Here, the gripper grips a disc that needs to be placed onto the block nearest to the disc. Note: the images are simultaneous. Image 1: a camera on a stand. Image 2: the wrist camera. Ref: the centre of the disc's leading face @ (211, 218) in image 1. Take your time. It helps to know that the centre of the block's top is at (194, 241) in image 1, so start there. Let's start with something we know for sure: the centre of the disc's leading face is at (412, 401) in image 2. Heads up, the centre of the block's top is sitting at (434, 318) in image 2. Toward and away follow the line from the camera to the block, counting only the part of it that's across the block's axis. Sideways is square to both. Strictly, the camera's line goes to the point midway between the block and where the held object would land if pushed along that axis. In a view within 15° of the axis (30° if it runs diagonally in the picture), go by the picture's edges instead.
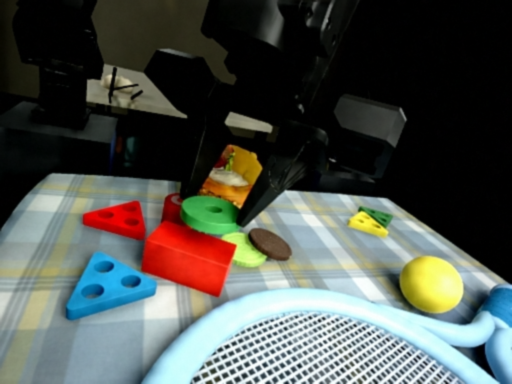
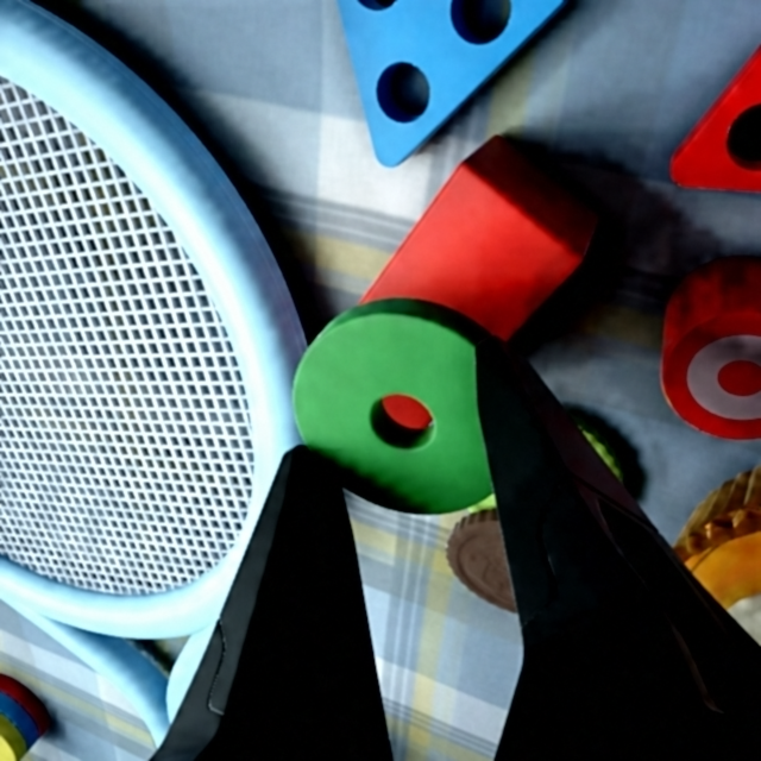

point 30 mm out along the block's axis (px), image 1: (202, 205)
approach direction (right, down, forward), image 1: [-0.27, 0.88, 0.39]
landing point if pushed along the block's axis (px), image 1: (206, 239)
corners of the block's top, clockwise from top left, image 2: (461, 157), (587, 259), (412, 444), (313, 364)
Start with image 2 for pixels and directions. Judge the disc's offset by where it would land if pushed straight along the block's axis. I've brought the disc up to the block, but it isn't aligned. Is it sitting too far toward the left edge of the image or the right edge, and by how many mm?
The right edge, 6.1 mm
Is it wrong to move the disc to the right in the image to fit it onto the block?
Yes
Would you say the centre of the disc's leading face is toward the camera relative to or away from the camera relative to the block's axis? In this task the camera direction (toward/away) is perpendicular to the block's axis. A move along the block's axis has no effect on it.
away
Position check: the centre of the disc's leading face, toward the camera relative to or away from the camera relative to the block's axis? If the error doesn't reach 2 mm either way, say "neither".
away
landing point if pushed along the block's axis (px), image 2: (440, 359)
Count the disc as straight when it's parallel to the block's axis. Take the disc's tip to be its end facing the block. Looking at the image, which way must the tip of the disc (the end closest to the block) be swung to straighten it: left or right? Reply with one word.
right
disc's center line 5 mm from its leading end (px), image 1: (212, 212)
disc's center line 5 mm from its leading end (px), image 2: (406, 414)
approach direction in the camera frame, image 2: [0.36, -0.47, 0.81]
